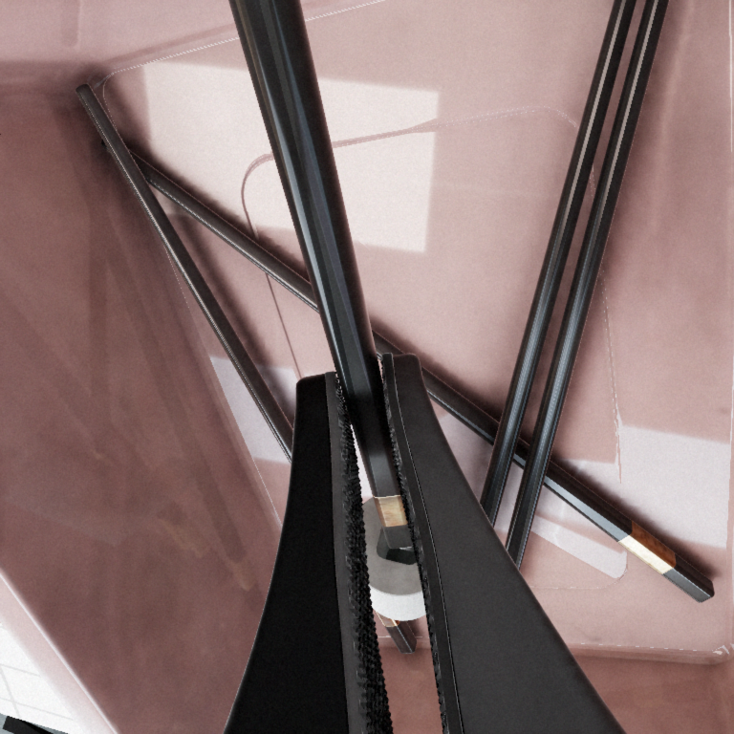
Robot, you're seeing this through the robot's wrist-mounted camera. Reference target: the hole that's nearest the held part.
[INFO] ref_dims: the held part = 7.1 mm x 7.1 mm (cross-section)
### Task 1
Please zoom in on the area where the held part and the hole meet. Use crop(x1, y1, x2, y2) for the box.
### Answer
crop(360, 490, 460, 590)
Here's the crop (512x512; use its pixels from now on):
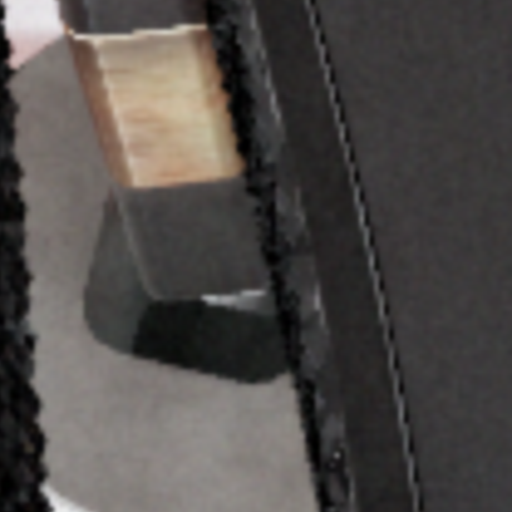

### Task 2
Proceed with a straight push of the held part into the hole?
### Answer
No. Swing the held part's rear end 3° right and 4° down in the image, pivoting on its leading end. Twist it 19° clockwise, as seen from its rear end. Then slide it straight in.
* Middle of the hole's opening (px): (205, 258)
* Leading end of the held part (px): (206, 233)
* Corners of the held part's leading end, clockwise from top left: (131, 175), (266, 160), (282, 293), (144, 309)
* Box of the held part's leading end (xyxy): [131, 160, 282, 309]
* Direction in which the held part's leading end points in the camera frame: [0.12, 0.52, 0.85]
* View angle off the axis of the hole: 13°

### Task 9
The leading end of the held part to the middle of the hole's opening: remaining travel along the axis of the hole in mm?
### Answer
Unclear when looking along the axis: roughly 0 to 14 mm. A side view would settle it.
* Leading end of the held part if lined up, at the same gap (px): (204, 243)
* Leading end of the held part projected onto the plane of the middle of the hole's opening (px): (207, 249)
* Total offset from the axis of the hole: 0.5 mm
